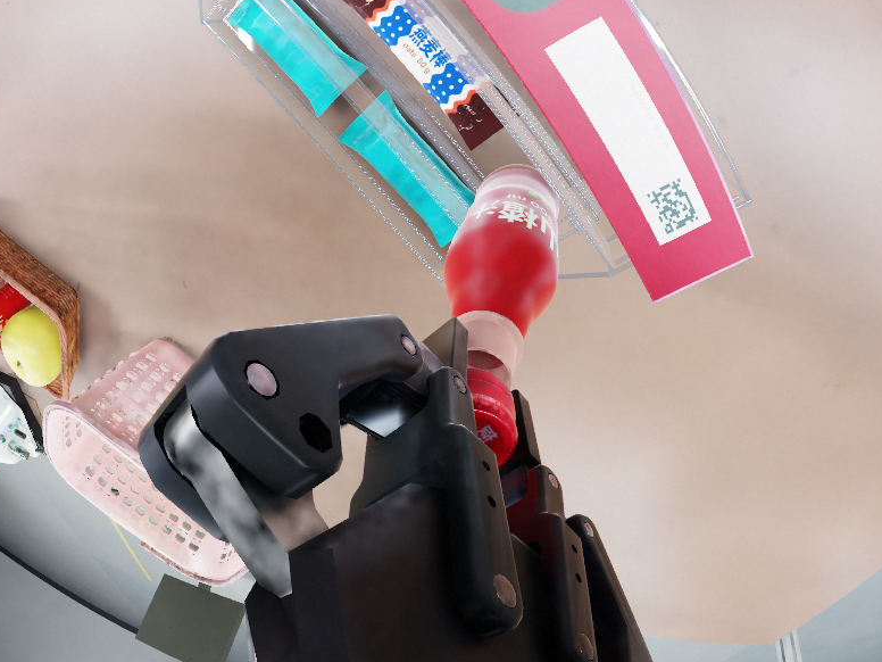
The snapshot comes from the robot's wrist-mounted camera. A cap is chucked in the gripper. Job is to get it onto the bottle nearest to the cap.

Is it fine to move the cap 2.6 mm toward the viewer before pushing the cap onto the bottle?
Not yet. Tilt the cap's back end 7° to the left and 9° away from the viewer, pivoting on its leading end. Then make that move, and push it straight on.
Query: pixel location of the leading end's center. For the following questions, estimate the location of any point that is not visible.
[468, 405]
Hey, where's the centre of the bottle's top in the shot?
[476, 377]
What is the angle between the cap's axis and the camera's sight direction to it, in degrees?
35°
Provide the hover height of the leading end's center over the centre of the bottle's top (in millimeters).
11.3 mm
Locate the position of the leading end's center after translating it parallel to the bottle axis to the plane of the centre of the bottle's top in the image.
[474, 383]
